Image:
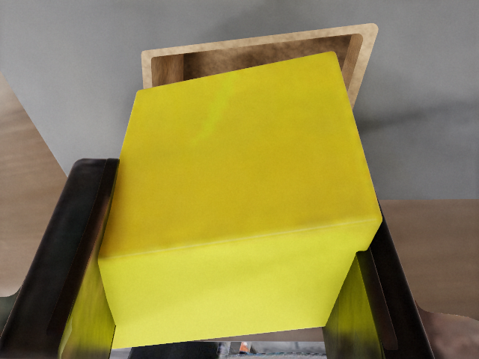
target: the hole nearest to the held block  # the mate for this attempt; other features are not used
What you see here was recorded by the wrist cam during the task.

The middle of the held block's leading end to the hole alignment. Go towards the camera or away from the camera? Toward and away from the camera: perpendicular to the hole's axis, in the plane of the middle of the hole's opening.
away

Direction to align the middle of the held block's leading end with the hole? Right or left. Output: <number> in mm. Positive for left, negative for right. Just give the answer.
-2.3

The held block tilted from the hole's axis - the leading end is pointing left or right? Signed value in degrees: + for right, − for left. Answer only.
-12

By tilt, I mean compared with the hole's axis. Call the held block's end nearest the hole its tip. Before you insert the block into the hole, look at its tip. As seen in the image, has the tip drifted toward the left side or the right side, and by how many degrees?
The left side, 12 degrees
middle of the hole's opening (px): (242, 115)
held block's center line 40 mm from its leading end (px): (221, 295)
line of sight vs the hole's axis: 38°
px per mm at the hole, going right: 4.5
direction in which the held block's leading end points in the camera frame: [0.00, -0.71, 0.70]
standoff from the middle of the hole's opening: 6.8 mm
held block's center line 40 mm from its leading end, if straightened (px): (167, 287)
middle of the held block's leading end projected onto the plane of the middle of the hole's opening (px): (233, 108)
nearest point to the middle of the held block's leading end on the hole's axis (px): (235, 134)
